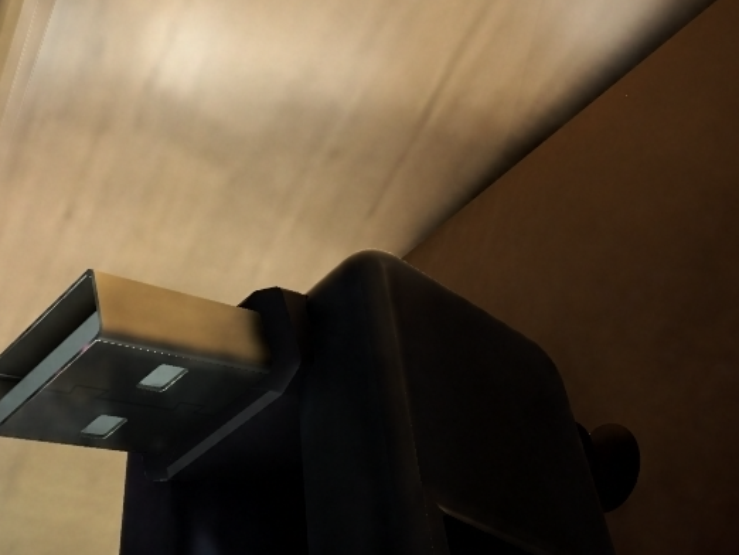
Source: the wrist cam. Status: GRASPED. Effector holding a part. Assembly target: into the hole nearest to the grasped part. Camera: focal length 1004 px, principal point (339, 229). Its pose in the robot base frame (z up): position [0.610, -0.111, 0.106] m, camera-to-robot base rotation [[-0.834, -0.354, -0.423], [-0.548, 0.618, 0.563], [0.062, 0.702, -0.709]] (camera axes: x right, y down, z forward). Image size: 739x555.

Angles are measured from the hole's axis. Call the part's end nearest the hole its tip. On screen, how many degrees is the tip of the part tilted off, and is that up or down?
5°, up

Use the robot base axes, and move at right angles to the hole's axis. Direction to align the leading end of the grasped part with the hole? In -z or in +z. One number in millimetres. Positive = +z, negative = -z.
-2

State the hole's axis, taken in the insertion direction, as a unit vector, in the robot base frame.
[-1.00, 0.00, 0.00]

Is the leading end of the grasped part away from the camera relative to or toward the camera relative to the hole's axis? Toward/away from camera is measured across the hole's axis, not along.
toward

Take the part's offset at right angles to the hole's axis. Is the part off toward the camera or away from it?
toward

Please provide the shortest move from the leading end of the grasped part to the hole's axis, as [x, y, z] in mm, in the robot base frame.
[0.0, 2.0, -1.7]

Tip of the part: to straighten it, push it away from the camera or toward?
Toward

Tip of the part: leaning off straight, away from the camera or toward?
Away

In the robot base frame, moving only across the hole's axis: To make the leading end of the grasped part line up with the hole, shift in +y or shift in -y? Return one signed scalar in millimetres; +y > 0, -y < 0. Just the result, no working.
+2

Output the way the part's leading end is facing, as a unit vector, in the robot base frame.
[-0.95, 0.17, -0.27]
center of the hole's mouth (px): (605, 467)
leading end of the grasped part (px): (566, 453)
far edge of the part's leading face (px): (538, 444)
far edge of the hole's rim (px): (575, 456)
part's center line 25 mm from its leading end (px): (399, 422)
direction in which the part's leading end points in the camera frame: [0.68, 0.25, 0.69]
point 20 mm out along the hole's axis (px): (449, 412)
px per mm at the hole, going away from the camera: 7.1
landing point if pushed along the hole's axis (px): (623, 473)
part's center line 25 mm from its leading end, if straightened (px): (350, 377)
